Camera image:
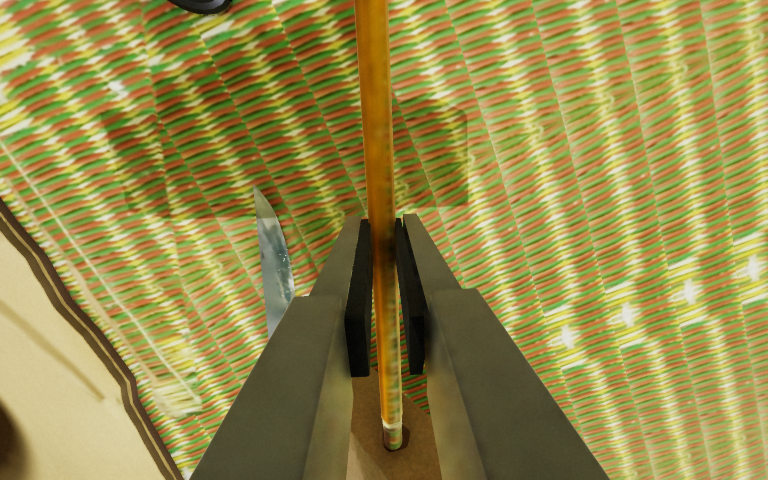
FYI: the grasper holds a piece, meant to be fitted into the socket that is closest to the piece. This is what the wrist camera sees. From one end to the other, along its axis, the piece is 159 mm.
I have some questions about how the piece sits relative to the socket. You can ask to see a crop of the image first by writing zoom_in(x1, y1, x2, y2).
zoom_in(320, 350, 450, 480)
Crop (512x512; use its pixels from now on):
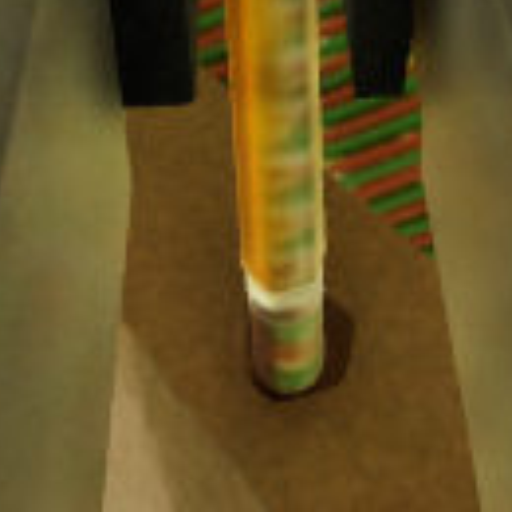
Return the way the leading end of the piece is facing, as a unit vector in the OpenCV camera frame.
[0.05, 0.95, 0.30]
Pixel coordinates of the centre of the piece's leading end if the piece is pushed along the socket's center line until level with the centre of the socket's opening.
(289, 379)
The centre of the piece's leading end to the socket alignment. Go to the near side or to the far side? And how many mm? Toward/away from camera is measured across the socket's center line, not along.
4.3 mm to the far side
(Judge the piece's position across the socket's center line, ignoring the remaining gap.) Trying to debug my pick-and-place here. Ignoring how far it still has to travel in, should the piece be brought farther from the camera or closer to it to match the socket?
Farther
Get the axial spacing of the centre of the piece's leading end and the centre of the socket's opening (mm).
1.8
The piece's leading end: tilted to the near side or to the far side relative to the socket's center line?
Far side
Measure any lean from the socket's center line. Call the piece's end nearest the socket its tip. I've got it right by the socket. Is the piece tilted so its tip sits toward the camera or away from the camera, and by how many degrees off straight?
Tip away from the camera, 6°
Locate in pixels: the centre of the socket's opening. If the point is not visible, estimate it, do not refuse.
(292, 339)
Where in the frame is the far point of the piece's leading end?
(287, 329)
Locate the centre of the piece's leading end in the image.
(289, 364)
